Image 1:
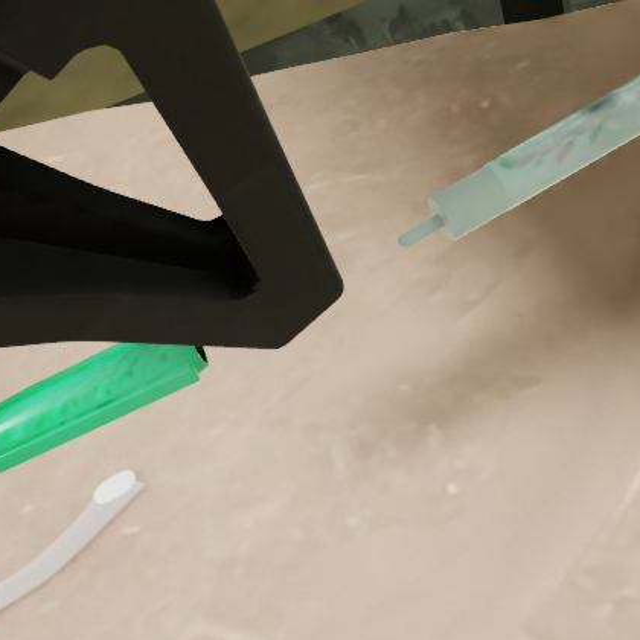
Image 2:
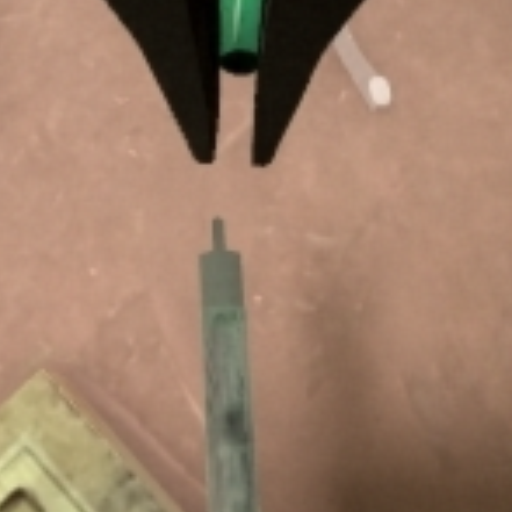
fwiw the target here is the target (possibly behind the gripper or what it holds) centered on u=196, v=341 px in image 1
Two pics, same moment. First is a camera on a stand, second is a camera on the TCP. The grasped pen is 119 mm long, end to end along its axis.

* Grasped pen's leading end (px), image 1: [398, 244]
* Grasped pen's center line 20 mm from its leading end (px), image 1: [517, 176]
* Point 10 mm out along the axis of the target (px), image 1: [254, 312]
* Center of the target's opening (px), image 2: [239, 62]
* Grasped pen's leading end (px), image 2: [217, 217]
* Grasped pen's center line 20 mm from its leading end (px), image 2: [223, 331]
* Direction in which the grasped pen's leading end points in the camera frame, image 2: [-0.06, -0.94, 0.34]
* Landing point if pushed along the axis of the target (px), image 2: [229, 57]
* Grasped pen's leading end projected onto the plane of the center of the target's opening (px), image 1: [194, 343]
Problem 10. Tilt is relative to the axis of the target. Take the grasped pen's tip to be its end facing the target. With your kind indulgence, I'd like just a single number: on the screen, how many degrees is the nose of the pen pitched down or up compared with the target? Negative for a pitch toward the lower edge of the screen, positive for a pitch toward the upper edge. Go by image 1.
-4.1°
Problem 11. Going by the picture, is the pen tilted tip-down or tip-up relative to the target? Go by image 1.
tip-down
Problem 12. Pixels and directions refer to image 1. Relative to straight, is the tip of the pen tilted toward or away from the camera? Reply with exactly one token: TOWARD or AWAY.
TOWARD
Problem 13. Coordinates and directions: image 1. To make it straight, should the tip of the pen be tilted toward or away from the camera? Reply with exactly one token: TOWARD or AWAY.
AWAY
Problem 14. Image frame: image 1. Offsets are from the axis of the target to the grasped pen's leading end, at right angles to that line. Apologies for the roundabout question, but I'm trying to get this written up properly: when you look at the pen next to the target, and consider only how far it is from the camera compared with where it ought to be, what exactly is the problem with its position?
It's too close to the camera
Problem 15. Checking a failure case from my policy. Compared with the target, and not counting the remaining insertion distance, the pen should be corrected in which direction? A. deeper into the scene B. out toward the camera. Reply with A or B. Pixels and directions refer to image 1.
A
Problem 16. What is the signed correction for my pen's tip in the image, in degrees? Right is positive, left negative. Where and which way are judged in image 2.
6.8°
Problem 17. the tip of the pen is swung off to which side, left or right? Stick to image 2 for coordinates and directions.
left
